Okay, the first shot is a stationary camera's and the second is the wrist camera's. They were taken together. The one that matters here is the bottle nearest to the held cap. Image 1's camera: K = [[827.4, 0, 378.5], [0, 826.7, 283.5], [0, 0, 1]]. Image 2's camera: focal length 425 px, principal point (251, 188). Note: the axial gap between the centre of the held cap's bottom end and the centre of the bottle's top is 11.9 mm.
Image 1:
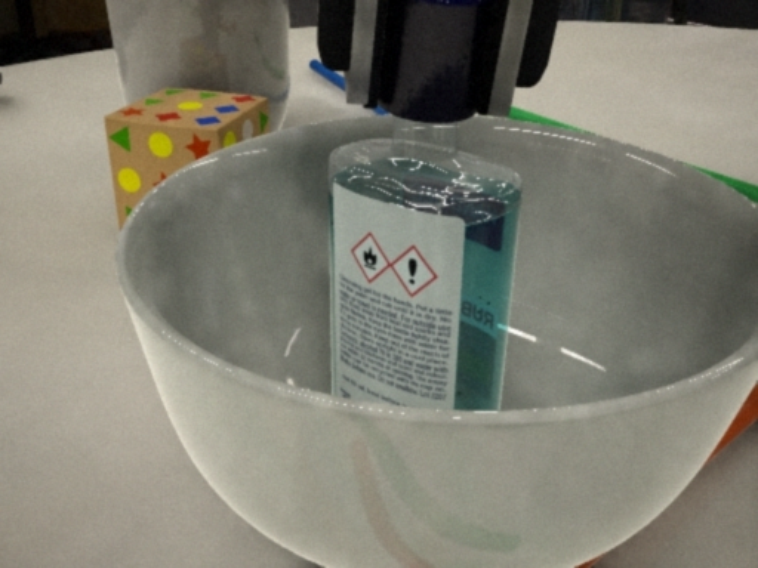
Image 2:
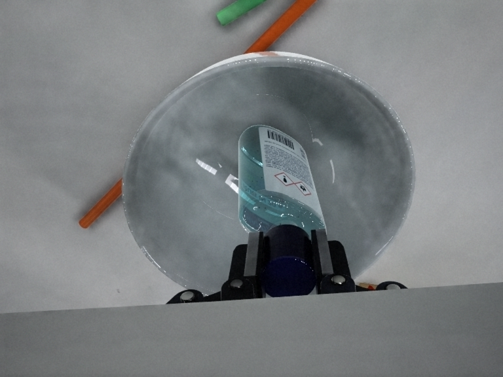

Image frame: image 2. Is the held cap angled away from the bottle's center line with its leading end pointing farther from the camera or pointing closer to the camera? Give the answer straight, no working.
Farther

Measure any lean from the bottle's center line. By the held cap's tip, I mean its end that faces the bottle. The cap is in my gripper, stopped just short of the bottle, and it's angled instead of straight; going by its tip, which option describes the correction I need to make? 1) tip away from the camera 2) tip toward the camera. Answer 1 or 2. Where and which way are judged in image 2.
2

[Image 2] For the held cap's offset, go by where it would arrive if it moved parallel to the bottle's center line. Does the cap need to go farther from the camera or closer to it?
Farther from the camera, by 1.8 mm.

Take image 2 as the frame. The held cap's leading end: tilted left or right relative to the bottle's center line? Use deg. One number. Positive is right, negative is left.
3.3
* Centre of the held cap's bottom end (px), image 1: (426, 102)
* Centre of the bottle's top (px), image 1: (423, 150)
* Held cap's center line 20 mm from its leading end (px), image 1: (436, 14)
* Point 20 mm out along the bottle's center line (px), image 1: (426, 65)
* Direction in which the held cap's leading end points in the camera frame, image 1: [-0.08, 0.82, 0.56]
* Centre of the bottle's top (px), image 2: (284, 232)
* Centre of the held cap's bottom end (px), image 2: (286, 244)
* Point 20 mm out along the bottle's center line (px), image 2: (288, 259)
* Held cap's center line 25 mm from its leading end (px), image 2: (288, 278)
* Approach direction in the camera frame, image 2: [-0.03, -0.55, 0.84]
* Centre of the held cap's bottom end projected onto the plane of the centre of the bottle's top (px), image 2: (284, 229)
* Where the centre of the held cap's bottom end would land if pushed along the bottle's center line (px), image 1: (424, 152)

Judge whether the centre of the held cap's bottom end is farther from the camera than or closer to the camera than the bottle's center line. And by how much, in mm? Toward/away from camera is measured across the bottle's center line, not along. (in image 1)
Closer, 1.8 mm

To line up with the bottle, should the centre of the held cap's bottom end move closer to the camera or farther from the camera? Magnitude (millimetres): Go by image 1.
Farther, 1.8 mm
